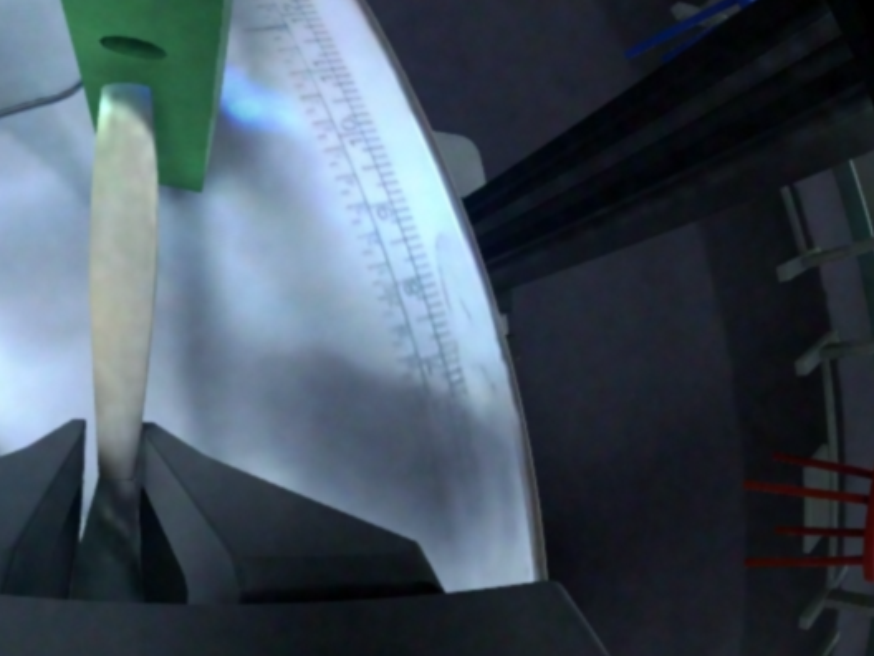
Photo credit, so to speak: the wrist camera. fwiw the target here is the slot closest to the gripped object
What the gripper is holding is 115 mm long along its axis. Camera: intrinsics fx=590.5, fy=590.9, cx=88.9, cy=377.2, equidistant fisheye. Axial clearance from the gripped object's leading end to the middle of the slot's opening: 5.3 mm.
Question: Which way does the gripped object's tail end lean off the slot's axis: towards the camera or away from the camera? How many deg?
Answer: towards, 1 degree

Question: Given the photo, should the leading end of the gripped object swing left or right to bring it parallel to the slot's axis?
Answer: right

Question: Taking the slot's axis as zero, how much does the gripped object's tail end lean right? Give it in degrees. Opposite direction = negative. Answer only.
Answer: 12

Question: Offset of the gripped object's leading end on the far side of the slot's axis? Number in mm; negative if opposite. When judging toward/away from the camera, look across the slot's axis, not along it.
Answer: 7.3

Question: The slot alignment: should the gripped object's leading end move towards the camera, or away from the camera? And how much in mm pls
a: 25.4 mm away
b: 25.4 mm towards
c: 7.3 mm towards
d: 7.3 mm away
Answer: c
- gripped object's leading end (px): [126, 88]
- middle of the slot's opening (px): [133, 47]
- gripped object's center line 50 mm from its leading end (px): [121, 328]
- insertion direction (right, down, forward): [0.24, -0.97, 0.07]
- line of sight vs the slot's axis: 54 degrees
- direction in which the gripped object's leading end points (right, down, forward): [0.03, -1.00, 0.07]
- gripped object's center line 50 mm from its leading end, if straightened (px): [65, 320]
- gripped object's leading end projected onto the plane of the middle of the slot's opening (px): [132, 68]
